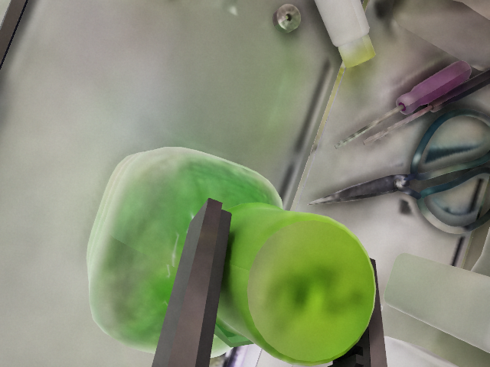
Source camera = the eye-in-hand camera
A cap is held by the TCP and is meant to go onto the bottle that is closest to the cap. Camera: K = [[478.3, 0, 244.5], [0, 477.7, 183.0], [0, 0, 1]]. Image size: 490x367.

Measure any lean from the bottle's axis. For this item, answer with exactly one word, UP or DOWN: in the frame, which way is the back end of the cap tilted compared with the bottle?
UP

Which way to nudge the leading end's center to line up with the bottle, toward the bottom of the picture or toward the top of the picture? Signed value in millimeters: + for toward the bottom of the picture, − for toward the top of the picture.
17

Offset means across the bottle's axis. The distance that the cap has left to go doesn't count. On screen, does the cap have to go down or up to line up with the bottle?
Down

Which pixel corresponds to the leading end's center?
(255, 268)

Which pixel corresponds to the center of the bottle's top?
(246, 302)

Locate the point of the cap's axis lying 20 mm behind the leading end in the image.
(284, 274)

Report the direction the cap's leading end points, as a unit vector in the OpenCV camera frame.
[-0.33, 0.09, 0.94]

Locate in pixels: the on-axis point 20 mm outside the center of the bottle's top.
(270, 322)

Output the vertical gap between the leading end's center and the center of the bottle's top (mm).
22

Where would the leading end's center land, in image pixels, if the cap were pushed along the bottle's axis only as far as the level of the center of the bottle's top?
(231, 253)

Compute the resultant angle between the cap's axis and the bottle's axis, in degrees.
8
